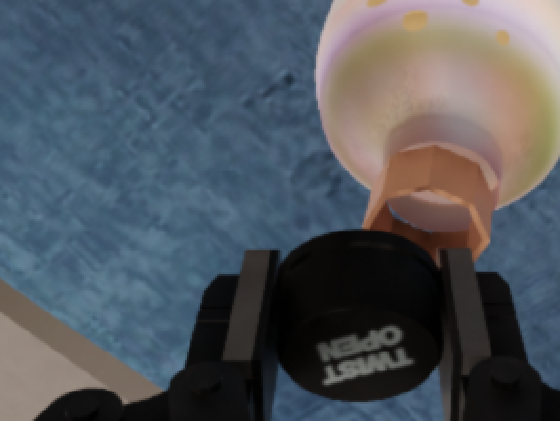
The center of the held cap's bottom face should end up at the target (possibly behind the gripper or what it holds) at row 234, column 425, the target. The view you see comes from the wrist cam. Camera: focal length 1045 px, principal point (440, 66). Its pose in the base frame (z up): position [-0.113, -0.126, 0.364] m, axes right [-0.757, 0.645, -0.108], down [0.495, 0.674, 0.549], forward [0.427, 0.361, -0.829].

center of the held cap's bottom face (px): (358, 284)
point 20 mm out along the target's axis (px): (413, 303)
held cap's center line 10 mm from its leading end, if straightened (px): (349, 322)
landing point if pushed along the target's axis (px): (374, 220)
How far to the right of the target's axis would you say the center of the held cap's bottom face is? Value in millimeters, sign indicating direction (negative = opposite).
-11.4
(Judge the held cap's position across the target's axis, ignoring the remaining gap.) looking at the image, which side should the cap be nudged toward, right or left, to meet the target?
right
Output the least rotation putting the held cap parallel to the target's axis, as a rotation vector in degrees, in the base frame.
[11, 3, 0]
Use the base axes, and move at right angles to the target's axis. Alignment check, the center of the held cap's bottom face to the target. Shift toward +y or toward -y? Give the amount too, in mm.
+y, 9.5 mm
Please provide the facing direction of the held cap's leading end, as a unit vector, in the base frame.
[0.06, -0.19, -0.98]
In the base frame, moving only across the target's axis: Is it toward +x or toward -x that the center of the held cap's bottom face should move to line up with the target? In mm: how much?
-x, 6.5 mm
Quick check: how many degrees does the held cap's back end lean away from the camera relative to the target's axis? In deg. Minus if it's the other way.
4.2
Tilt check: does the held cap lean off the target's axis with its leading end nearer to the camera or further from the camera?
nearer
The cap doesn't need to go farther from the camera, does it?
Yes, it does.
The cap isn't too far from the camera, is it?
No, it isn't.
